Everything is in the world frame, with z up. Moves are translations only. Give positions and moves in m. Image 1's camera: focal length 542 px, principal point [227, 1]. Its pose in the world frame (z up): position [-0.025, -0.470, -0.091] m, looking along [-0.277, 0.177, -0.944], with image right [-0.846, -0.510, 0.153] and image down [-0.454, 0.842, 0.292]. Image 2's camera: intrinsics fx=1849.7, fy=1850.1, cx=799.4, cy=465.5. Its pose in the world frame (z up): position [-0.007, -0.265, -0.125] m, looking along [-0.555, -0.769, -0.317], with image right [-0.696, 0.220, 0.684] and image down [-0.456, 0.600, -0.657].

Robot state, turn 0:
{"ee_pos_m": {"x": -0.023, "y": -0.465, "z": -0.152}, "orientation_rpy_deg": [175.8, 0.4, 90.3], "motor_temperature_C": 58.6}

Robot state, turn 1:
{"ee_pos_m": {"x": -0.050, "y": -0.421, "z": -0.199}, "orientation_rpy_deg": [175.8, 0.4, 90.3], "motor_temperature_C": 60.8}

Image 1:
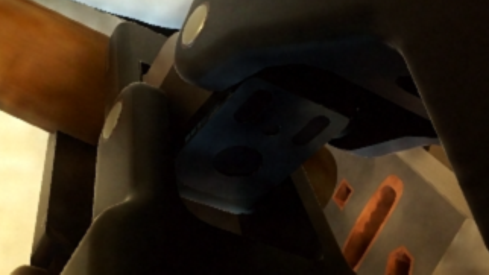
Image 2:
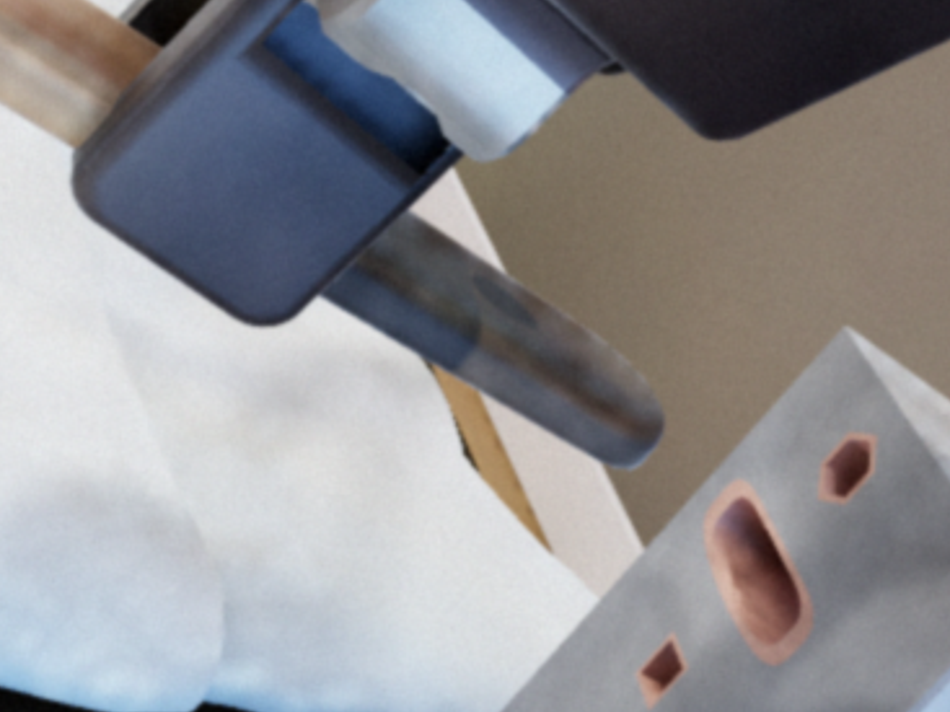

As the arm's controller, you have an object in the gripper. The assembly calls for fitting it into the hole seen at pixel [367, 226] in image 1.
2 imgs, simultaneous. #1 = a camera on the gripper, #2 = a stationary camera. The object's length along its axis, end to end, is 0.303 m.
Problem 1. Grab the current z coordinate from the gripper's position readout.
-0.199
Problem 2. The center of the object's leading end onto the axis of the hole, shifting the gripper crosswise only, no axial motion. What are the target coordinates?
{"x": -0.050, "y": -0.416, "z": -0.204}
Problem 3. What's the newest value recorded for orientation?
[175.8, 0.4, 90.3]
